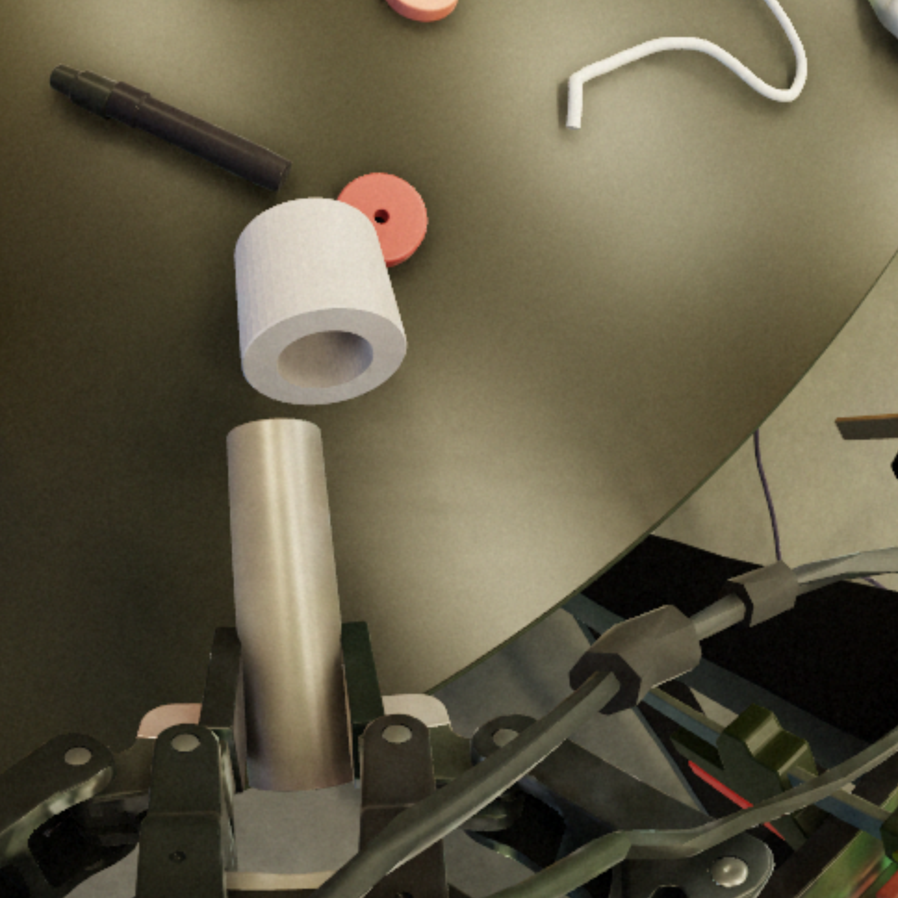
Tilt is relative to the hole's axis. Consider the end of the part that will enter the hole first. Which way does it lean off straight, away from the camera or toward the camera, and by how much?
Toward the camera, 9°

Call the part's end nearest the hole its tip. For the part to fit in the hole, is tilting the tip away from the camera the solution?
Yes

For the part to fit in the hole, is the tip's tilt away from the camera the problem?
No

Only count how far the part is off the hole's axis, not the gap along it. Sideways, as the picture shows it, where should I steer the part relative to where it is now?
Further right

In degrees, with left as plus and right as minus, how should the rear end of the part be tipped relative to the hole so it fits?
-2°

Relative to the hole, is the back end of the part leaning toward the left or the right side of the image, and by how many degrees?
Toward the left side, 2 degrees
